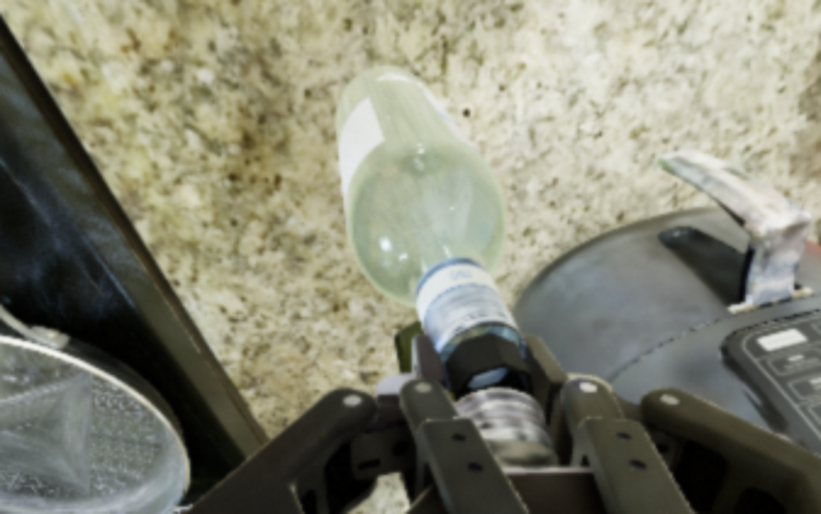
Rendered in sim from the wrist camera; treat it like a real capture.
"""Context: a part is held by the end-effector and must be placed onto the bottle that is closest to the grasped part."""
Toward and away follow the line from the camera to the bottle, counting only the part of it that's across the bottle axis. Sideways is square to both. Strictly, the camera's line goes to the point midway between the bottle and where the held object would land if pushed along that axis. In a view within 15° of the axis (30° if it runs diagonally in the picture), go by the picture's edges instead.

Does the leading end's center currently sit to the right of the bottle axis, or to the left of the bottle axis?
left
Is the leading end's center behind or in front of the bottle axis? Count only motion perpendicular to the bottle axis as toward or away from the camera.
behind
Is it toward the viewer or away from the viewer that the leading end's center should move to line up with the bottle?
toward
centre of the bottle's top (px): [494, 395]
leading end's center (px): [491, 424]
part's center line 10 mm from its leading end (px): [497, 451]
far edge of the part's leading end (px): [503, 455]
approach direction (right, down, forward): [-0.12, -0.65, 0.75]
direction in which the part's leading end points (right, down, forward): [-0.01, -0.66, 0.75]
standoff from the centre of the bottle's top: 6.5 mm
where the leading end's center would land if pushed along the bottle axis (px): [485, 408]
